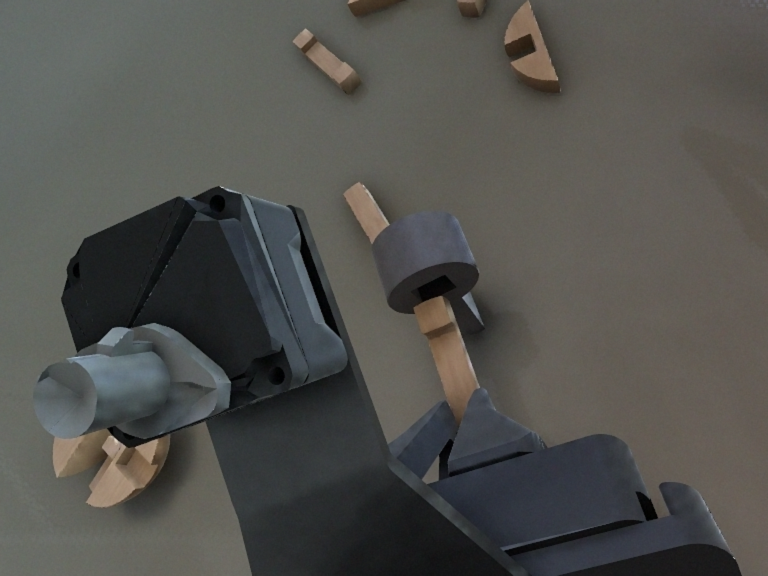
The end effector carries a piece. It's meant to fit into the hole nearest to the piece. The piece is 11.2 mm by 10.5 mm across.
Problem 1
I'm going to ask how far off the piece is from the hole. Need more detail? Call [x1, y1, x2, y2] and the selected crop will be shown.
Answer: [320, 230, 500, 410]
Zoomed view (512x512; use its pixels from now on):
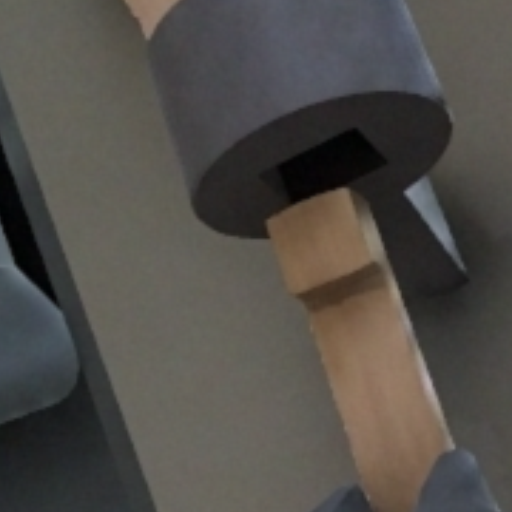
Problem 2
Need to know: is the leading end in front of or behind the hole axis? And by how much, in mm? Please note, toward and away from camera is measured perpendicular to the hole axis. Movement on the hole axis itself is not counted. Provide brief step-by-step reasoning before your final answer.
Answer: Leading end at (313, 202), hole at (323, 169)
Gap along the axis ≈ 2.0 mm
Pushed straight in, it lands at (308, 189)
Its miss has a component of 13.7 px away from the viewer
Scale that way ≈ 3.55 px/mm
Offset = 13.7 / 3.55 = 3.9 mm
So: Behind, 3.9 mm
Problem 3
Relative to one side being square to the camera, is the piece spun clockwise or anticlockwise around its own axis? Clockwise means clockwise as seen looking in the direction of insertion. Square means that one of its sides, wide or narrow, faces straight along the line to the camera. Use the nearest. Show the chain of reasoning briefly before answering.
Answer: Across its leading end, its midline runs from (273, 219) to (354, 185)
Square to the camera, that would run from (271, 217) to (356, 188)
So it's rolled about 12° anticlockwise
So: Anticlockwise
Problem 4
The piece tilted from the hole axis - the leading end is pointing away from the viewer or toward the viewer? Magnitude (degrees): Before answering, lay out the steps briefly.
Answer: If it were straight, the piece would be seen about 64° from end-on
It's seen about 72° from end-on
Its rear end leans 72 - 64 = 8° away from the viewer, so its leading end points toward the viewer
So: Toward, 8°
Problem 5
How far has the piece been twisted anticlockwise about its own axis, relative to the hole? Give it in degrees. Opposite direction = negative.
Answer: -1
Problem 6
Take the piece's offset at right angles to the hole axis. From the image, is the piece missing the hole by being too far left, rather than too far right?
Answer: Yes
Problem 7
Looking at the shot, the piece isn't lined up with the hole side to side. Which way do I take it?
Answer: Right
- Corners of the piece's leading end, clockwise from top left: (260, 210), (342, 175), (365, 195), (286, 228)
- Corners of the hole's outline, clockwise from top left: (255, 174), (355, 126), (389, 163), (294, 208)
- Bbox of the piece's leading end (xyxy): [260, 175, 365, 228]
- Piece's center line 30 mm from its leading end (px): (391, 427)
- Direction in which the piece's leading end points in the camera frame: [-0.28, -0.89, 0.36]
